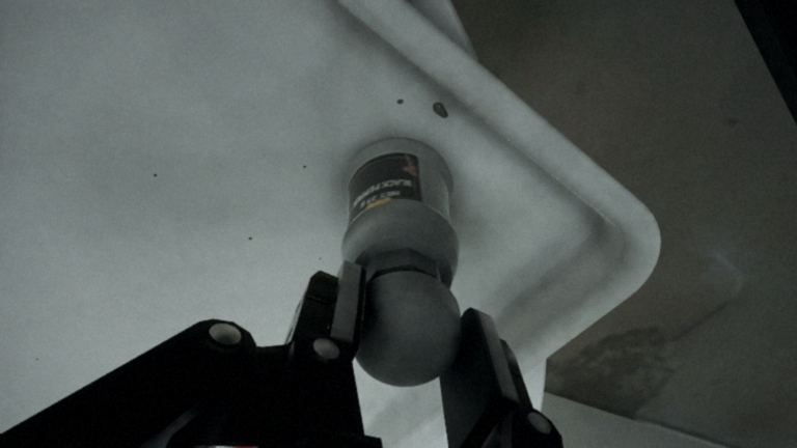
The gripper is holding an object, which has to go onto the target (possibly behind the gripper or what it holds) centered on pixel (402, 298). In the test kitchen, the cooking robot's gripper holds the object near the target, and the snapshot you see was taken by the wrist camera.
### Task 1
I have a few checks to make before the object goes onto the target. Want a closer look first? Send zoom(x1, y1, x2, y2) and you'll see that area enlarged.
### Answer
zoom(330, 190, 510, 370)
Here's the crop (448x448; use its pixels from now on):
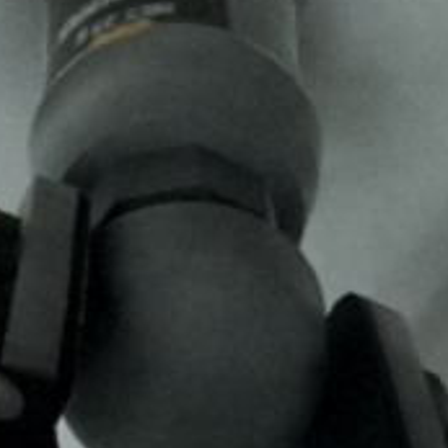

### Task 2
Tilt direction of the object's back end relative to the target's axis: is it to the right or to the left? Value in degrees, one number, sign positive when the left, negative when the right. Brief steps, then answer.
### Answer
Leading end at (185, 327)
10 mm back along its center line: (190, 378)
If it were straight, that would be at (188, 394)
The difference has a component of 2.4 px to the right
At about 9.63 px/mm, that's 2.4 / 9.63 = 0.2 mm
Its back end leans asin(0.2 / 10) = 1° that way, so its leading end points to the left
Final answer: -1

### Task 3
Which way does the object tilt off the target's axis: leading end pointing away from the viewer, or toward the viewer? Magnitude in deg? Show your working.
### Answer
Leading end at (185, 327)
10 mm back along its center line: (190, 378)
If it were straight, that would be at (188, 394)
The difference has a component of 14.2 px toward the viewer
At about 6.89 px/mm, that's 14.2 / 6.89 = 2.1 mm
Its back end leans asin(2.1 / 10) = 12° that way, so its leading end points away from the viewer
Final answer: 12 degrees away
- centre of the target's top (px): (180, 269)
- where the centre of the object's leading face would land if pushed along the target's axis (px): (183, 271)
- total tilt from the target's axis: 12 degrees
